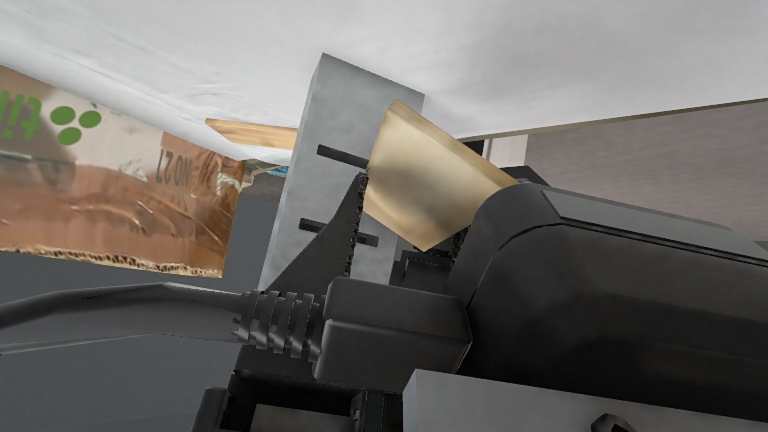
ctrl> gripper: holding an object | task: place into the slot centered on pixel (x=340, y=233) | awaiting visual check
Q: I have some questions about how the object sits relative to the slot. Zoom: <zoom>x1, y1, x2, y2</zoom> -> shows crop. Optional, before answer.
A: <zoom>220, 0, 640, 420</zoom>
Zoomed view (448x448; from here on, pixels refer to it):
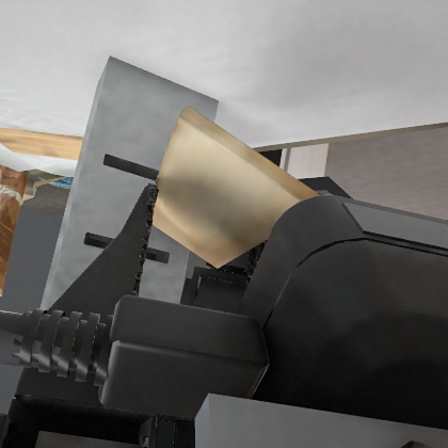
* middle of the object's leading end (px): (182, 239)
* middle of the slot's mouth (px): (128, 248)
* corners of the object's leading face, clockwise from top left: (148, 209), (222, 260), (217, 269), (142, 218)
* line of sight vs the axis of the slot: 15°
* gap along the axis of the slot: 18 mm
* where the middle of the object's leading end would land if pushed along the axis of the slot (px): (170, 241)

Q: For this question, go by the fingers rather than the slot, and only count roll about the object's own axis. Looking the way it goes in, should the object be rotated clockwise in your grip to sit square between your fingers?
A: No

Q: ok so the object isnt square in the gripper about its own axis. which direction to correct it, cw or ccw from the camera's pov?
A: ccw

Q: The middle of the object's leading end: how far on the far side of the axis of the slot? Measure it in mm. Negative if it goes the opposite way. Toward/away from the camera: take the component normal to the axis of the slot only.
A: 25

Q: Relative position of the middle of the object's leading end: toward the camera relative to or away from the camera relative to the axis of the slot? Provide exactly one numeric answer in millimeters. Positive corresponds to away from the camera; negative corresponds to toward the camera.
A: 25

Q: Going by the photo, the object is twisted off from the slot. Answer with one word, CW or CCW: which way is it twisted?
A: CW

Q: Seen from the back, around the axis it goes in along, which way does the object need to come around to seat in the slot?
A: Counterclockwise

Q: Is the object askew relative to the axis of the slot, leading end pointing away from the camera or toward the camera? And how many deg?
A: 9° away

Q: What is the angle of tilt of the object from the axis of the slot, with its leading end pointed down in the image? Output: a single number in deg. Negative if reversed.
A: 11
